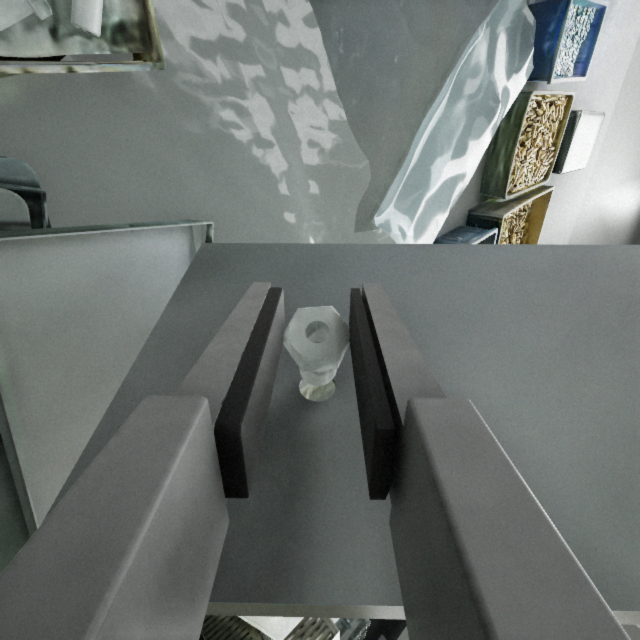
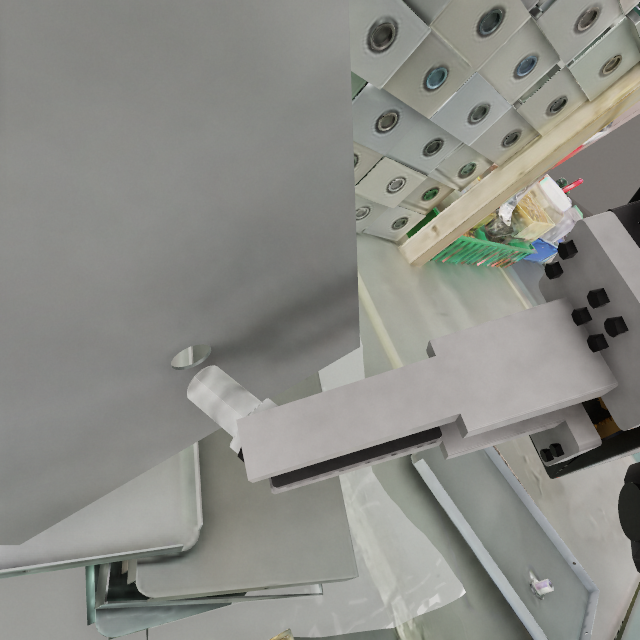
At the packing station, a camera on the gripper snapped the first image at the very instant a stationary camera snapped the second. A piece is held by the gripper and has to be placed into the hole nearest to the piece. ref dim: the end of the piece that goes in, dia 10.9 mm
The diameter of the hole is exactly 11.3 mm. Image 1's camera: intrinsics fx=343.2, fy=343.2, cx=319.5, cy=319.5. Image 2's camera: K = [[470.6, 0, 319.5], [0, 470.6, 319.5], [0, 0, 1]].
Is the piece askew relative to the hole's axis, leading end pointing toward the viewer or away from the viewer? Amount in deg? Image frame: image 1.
Away, 21°

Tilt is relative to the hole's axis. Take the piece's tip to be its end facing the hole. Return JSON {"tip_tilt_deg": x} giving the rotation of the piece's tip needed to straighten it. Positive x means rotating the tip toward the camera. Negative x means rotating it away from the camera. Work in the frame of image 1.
{"tip_tilt_deg": 21}
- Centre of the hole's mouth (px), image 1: (317, 386)
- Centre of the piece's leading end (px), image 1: (318, 368)
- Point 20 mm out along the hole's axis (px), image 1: (316, 340)
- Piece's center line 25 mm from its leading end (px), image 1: (317, 331)
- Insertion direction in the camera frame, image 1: [0.01, 0.76, 0.65]
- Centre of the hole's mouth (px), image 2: (191, 357)
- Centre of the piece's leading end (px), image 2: (201, 381)
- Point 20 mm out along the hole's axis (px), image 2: (221, 419)
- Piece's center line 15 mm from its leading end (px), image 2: (242, 415)
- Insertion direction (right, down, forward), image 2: [-0.50, -0.76, 0.41]
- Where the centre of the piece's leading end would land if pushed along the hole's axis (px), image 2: (189, 357)
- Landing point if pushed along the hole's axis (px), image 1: (318, 385)

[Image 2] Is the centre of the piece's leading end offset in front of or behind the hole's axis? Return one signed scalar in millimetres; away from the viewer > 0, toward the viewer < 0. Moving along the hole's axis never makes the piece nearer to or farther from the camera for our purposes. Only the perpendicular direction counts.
-0.2
